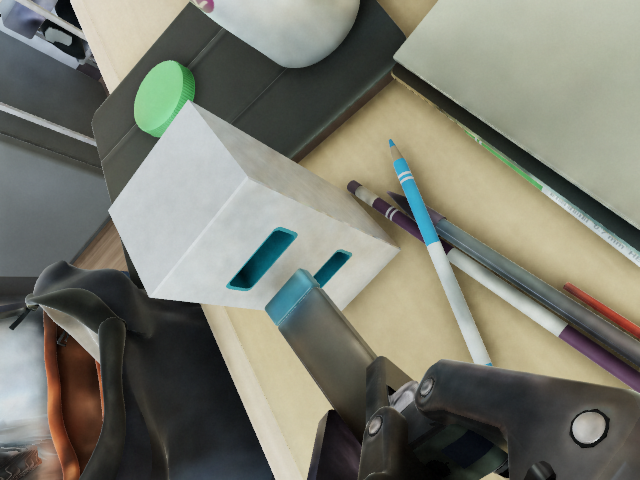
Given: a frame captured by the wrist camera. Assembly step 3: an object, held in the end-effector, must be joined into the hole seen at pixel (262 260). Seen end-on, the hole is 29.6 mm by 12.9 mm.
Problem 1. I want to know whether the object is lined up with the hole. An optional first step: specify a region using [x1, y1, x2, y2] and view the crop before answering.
[150, 160, 400, 410]
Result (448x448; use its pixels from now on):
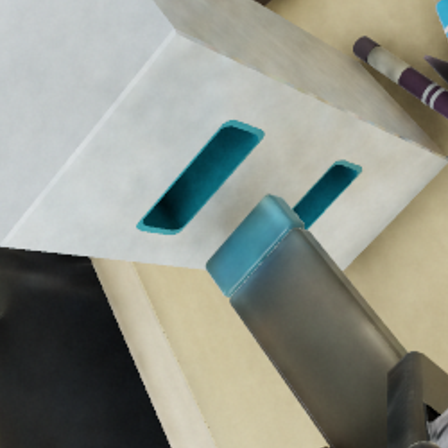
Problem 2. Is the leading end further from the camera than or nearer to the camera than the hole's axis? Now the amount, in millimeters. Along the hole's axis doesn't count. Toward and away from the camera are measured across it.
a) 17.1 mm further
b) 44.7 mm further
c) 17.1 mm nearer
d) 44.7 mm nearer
a
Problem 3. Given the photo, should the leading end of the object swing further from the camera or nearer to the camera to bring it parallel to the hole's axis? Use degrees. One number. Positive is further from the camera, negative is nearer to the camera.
0.5
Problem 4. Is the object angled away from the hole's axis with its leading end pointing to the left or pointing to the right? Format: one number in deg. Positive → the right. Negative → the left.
-1.9
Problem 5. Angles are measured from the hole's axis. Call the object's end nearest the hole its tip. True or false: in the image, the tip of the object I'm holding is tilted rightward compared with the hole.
False
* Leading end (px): (241, 230)
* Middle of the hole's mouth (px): (201, 180)
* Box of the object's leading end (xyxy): [200, 190, 282, 267]
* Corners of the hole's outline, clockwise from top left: (225, 123), (262, 136), (178, 231), (138, 224)
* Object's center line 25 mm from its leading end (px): (303, 312)
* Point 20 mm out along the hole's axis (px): (248, 248)
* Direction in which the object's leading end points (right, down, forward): [-0.57, -0.65, 0.50]
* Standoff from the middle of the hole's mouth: 6.1 mm
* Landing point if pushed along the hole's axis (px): (228, 210)
